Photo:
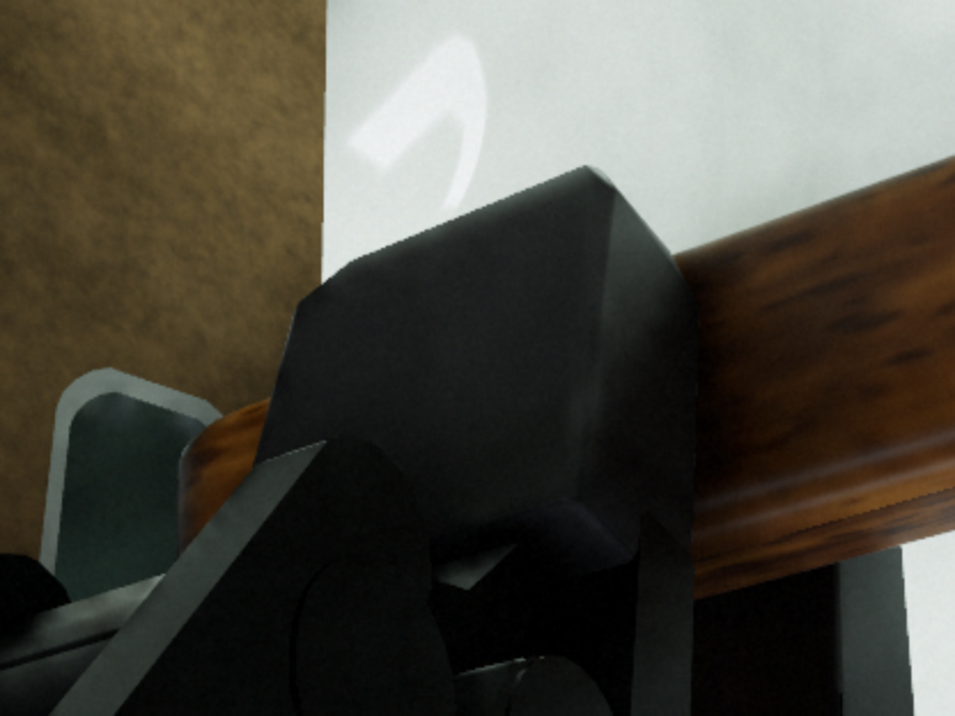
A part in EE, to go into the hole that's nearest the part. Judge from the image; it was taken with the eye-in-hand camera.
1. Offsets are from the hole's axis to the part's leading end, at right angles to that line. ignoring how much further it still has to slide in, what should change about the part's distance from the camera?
make it closer
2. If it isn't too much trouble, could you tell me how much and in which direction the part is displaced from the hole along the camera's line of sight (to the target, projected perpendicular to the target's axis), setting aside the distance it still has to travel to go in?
2 mm away from the camera
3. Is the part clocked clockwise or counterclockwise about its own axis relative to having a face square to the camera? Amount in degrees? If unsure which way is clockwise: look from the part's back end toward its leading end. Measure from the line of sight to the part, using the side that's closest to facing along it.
Clockwise, 23°
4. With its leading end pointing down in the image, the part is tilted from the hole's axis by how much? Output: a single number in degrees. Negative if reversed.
-7
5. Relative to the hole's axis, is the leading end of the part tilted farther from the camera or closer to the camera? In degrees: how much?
Closer, 8°
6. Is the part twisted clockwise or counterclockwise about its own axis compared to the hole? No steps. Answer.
Counterclockwise
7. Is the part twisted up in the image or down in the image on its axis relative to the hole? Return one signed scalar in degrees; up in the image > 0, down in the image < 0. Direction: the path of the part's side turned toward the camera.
-4
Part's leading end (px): [210, 572]
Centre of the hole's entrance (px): [147, 537]
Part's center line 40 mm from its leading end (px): [870, 371]
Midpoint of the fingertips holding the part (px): [614, 320]
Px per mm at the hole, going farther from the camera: 14.7
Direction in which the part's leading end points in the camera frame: [-0.81, 0.34, 0.49]
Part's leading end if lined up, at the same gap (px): [161, 530]
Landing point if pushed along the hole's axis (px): [196, 579]
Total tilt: 10°
